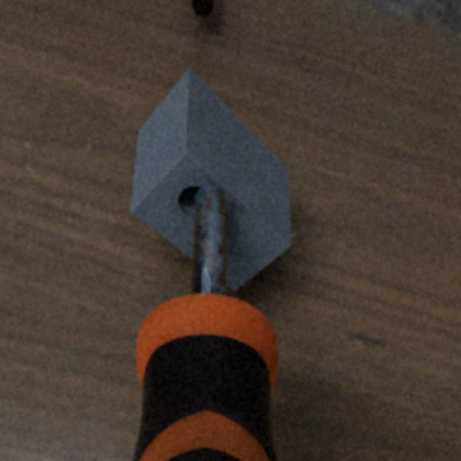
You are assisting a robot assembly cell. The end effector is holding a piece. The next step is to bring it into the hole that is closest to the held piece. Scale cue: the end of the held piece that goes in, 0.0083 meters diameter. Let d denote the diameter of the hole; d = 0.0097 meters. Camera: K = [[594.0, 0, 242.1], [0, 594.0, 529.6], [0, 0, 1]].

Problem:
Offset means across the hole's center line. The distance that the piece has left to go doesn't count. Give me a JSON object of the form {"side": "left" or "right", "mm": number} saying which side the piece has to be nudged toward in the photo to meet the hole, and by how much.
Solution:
{"side": "left", "mm": 3.9}
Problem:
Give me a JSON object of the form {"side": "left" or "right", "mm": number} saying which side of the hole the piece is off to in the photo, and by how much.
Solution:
{"side": "right", "mm": 3.9}
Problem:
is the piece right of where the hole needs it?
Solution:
yes
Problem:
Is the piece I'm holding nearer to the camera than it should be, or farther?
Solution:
It's nearer than it should be.
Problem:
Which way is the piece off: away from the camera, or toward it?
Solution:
toward
